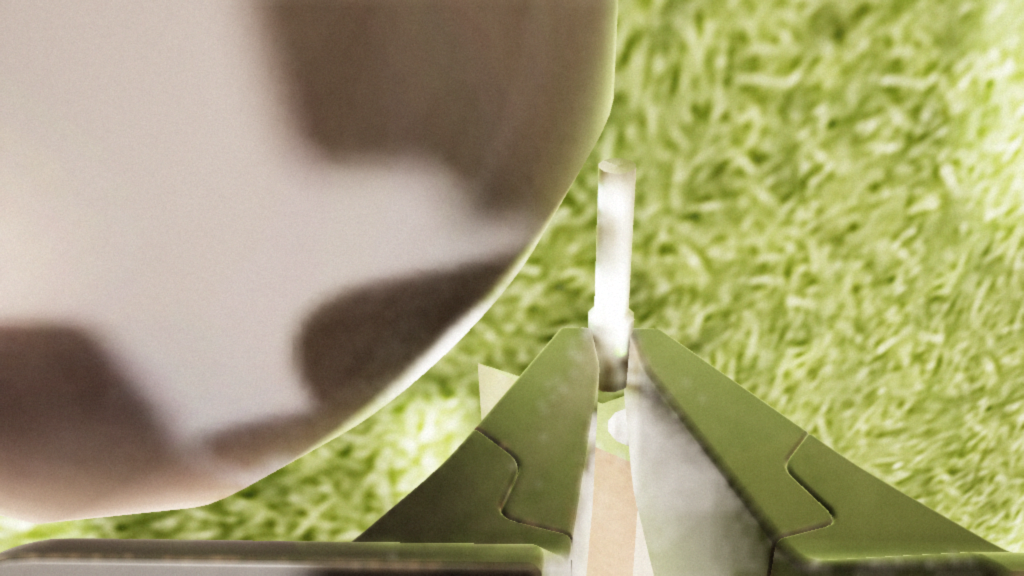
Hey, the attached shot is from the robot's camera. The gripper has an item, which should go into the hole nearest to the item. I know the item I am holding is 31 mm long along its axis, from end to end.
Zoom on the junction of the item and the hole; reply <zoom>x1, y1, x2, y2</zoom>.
<zoom>420, 110, 810, 500</zoom>
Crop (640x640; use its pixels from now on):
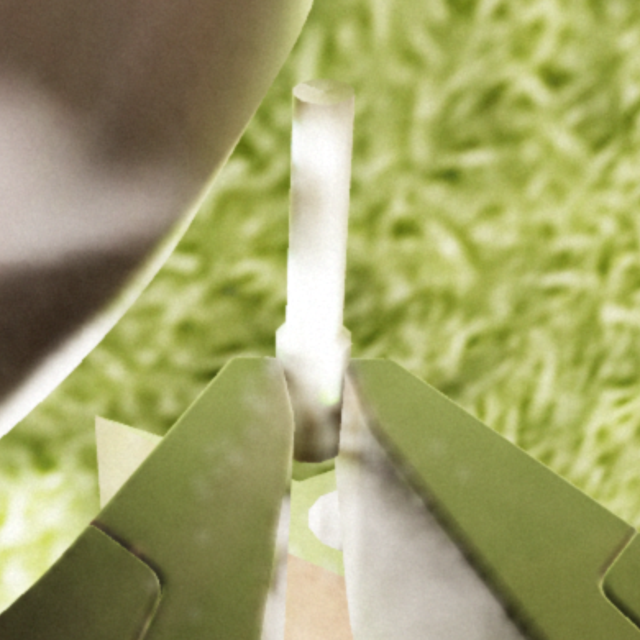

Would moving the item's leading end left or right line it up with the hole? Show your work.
Leading end at (309, 439), hole at (357, 520)
Gap along the axis ≈ 11.5 mm
Pushed straight in, it lands at (305, 544)
Its miss has a component of 50.6 px left
Scale that way ≈ 11.53 px/mm
Offset = 50.6 / 11.53 = 4.4 mm
Final answer: Right

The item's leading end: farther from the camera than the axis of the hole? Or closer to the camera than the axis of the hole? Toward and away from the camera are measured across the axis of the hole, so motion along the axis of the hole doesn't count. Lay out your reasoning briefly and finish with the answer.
Leading end at (309, 439), hole at (357, 520)
Gap along the axis ≈ 11.5 mm
Pushed straight in, it lands at (305, 544)
Its miss has a component of 27.8 px closer to the camera
Scale that way ≈ 7.77 px/mm
Offset = 27.8 / 7.77 = 3.6 mm
Final answer: Closer

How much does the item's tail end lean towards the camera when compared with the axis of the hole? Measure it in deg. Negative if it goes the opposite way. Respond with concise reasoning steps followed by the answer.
If it were straight, the item would be seen about 52° from end-on
It's seen about 51° from end-on
Its tail end leans 52 - 51 = 1° closer to the camera, so its leading end points farther from the camera
Final answer: 1

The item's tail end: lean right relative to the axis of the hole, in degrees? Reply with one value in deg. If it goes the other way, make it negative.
0

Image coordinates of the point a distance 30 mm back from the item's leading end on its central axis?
(323, 105)

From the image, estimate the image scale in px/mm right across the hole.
11.4

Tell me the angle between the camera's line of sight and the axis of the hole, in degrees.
48 degrees
